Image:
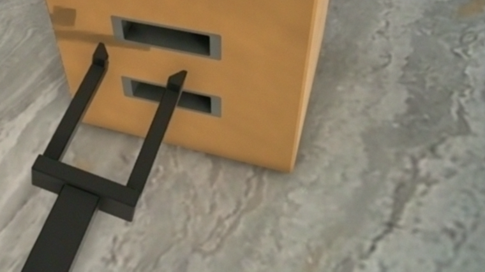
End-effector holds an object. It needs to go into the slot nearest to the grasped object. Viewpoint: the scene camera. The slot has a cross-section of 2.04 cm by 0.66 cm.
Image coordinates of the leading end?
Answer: (141, 64)
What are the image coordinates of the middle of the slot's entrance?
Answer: (165, 37)
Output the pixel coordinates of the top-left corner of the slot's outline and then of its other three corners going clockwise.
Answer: (120, 19), (209, 35), (210, 56), (124, 39)
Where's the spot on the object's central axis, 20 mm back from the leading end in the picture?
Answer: (108, 135)
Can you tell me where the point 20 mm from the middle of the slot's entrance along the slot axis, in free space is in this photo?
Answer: (134, 106)
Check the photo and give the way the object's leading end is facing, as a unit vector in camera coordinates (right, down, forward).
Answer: [0.34, -0.66, 0.67]
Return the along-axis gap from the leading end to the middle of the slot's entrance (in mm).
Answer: 9 mm
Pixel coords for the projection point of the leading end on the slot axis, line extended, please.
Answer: (151, 68)
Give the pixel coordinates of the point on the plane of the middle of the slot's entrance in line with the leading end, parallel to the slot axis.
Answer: (155, 33)
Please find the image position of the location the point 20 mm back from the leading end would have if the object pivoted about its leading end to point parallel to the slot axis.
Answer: (107, 139)
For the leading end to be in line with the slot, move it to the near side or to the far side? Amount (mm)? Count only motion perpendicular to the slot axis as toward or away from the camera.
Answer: 0 mm
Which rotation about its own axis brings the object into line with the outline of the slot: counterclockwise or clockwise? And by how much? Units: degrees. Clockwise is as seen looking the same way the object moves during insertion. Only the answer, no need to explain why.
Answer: counterclockwise, 12 degrees
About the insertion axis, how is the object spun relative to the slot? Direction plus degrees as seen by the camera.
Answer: CW 12°
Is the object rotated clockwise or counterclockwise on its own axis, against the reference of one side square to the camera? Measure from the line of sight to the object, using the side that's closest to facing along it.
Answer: counterclockwise
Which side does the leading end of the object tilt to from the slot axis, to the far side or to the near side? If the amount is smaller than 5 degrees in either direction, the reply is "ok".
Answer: ok
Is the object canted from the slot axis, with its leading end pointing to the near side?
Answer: no
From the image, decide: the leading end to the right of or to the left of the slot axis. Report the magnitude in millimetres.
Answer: left, 2 mm
